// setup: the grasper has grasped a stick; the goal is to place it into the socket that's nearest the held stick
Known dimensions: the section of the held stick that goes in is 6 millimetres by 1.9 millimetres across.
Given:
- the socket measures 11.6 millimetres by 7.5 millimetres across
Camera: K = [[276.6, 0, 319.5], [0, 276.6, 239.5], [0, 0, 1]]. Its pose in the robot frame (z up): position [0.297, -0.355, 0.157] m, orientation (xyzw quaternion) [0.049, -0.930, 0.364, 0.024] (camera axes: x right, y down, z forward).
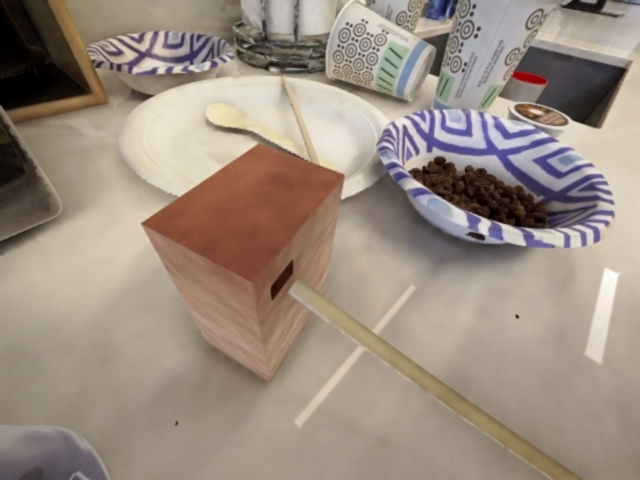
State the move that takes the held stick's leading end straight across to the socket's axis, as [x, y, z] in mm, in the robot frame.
[0.1, 0.3, 0.5]

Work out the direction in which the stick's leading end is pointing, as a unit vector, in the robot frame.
[0.88, -0.32, 0.34]

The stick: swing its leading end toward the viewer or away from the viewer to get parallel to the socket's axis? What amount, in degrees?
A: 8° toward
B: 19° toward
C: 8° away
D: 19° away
D

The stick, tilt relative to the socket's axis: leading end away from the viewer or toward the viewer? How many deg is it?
toward, 19°

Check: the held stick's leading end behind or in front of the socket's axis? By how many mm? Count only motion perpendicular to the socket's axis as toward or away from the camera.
behind, 0.6 mm

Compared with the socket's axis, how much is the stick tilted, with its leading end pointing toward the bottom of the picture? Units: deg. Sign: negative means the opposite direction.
-7
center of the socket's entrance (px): (282, 279)
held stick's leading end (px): (292, 284)
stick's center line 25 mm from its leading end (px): (363, 332)
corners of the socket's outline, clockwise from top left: (293, 258), (293, 273), (271, 301), (270, 287)
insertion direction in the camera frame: [-0.88, -0.39, 0.26]
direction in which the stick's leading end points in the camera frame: [-0.83, -0.56, -0.04]
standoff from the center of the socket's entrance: 3.2 mm
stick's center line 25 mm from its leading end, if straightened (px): (373, 325)
